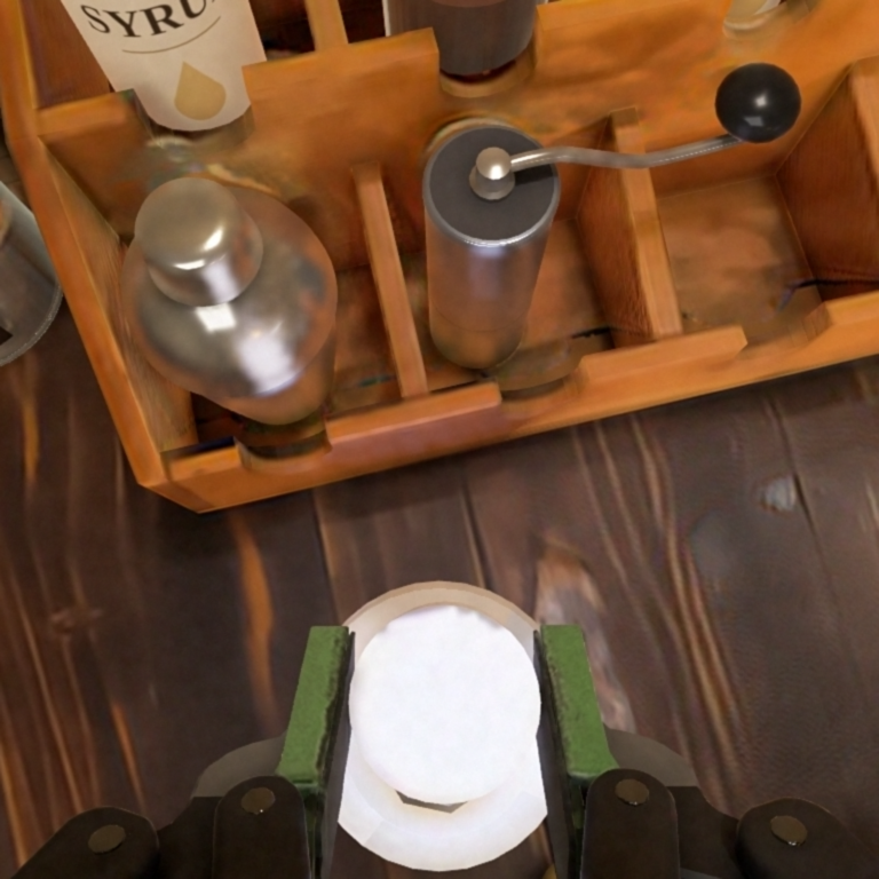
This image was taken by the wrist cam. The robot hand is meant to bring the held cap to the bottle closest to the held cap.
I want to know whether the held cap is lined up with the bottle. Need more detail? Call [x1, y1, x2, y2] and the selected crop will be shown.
[200, 410, 610, 820]
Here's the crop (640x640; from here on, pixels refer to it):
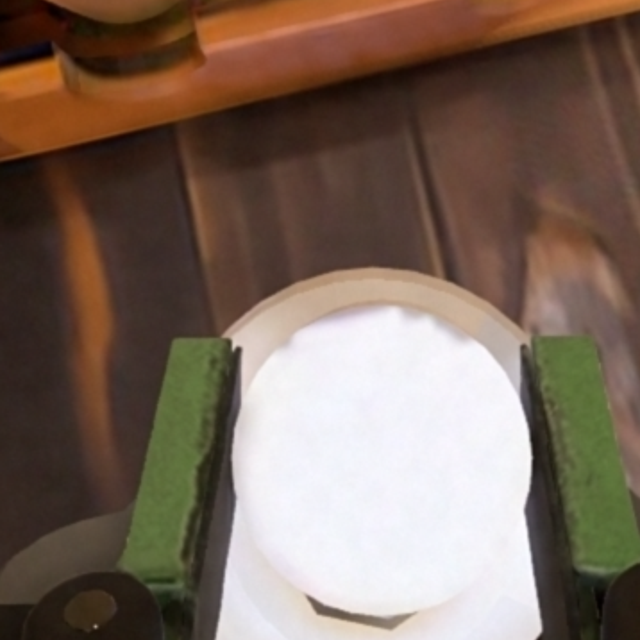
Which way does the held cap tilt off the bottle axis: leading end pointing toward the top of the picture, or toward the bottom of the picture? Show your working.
Leading end at (384, 434)
20 mm back along its center line: (380, 459)
If it were straight, that would be at (384, 445)
The difference has a component of 14.3 px toward the bottom of the picture
At about 9.58 px/mm, that's 14.3 / 9.58 = 1.5 mm
Its rear end leans asin(1.5 / 20) = 4° that way, so its leading end points toward the top of the picture
Answer: up
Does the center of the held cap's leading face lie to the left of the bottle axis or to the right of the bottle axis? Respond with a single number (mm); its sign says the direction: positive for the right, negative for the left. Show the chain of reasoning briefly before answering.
Leading end at (384, 434), bottle at (371, 527)
Gap along the axis ≈ 25.2 mm
Pushed straight on, it lands at (383, 423)
Its miss has a component of 11.9 px to the right
Scale that way ≈ 7.04 px/mm
Offset = 11.9 / 7.04 = 1.7 mm
Answer: 1.7
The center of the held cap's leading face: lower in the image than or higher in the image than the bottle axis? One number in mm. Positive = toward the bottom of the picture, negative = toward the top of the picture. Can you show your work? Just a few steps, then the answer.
Leading end at (384, 434), bottle at (371, 527)
Gap along the axis ≈ 25.2 mm
Pushed straight on, it lands at (383, 423)
Its miss has a component of 103.6 px toward the top of the picture
Scale that way ≈ 7.39 px/mm
Offset = 103.6 / 7.39 = 14.0 mm
Answer: -14.0
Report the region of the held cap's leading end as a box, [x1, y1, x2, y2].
[252, 299, 516, 573]
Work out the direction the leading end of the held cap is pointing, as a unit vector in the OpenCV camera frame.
[0.03, 0.16, 0.99]
